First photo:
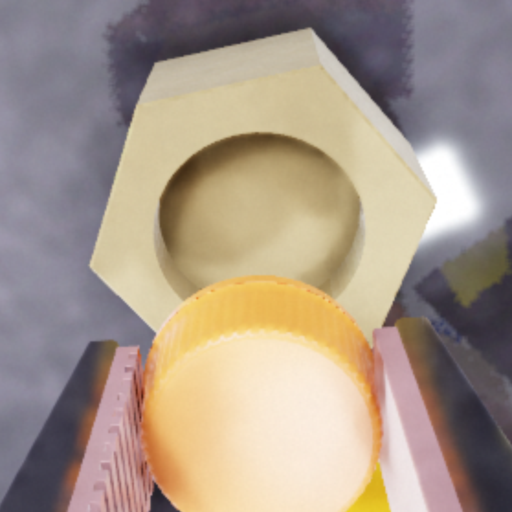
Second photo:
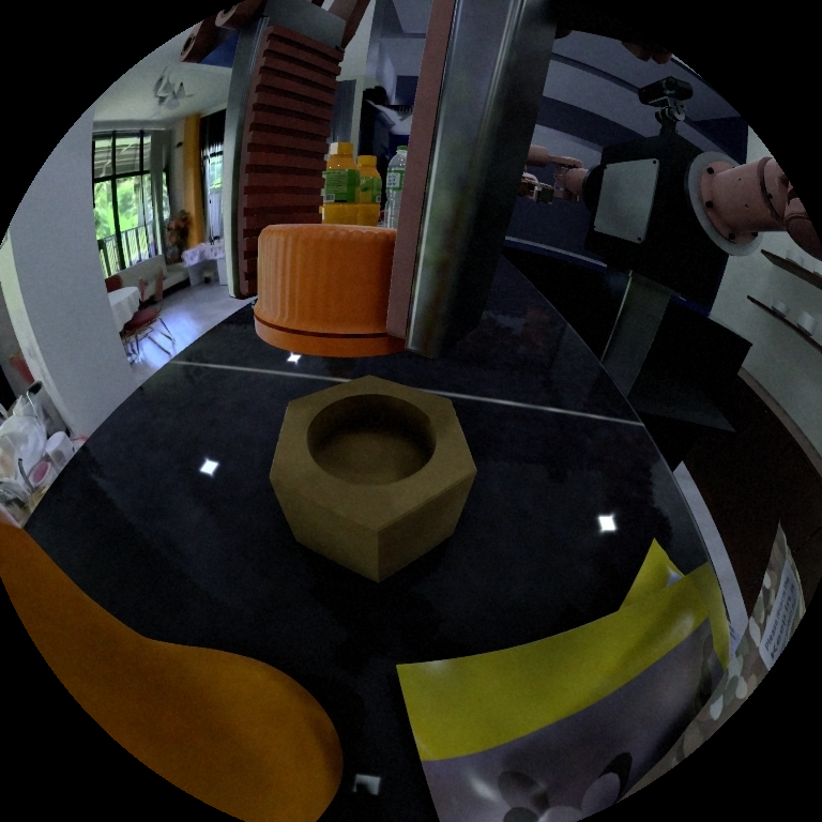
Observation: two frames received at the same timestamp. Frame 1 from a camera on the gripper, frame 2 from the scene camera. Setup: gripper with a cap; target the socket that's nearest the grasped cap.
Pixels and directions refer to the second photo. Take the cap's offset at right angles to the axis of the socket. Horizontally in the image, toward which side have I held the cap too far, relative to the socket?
The left.

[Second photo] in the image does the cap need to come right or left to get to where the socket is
right

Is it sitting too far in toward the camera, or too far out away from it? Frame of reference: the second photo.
Too far in toward the camera

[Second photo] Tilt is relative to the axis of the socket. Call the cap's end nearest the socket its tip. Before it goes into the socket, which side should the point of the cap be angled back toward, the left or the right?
It should be angled back toward the right.

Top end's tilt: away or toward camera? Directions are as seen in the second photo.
away

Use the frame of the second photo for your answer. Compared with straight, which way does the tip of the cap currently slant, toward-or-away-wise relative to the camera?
Toward the camera

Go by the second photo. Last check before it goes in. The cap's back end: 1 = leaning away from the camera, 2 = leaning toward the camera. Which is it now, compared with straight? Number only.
1
